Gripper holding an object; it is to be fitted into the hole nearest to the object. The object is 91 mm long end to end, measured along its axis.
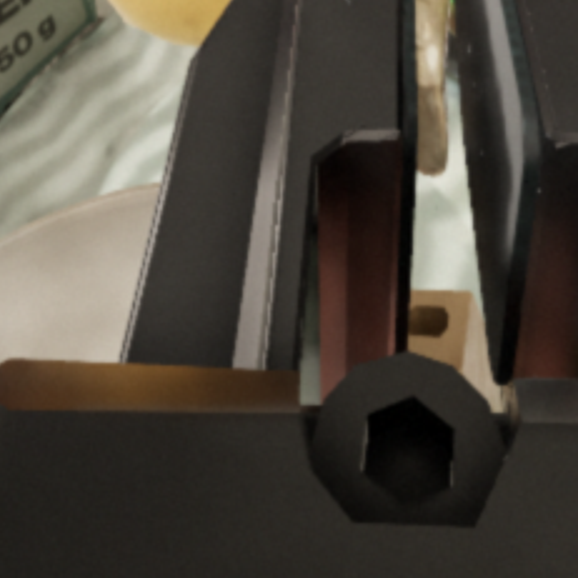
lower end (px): (429, 170)
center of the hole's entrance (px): (427, 321)
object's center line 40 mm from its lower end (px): (429, 34)
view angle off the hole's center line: 35 degrees
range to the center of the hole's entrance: 19.2 cm
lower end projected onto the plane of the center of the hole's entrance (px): (473, 278)
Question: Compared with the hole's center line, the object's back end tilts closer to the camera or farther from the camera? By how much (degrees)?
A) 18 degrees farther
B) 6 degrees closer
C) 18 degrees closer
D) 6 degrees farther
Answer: C
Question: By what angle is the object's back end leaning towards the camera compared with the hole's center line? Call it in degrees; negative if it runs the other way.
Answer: 18
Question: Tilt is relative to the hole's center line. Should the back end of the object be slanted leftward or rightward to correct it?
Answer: It should be slanted leftward.
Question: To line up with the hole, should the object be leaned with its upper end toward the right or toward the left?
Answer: Its upper end should be leaned toward the left.
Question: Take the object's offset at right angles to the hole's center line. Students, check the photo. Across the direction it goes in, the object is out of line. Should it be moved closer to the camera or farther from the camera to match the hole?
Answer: Closer
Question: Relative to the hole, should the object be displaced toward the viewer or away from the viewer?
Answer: Toward the viewer
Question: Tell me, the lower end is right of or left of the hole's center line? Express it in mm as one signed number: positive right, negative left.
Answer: 10.3
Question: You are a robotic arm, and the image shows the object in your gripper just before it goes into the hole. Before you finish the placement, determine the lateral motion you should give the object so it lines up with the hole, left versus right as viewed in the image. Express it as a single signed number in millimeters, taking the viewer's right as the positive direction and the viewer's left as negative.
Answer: -10.3 mm
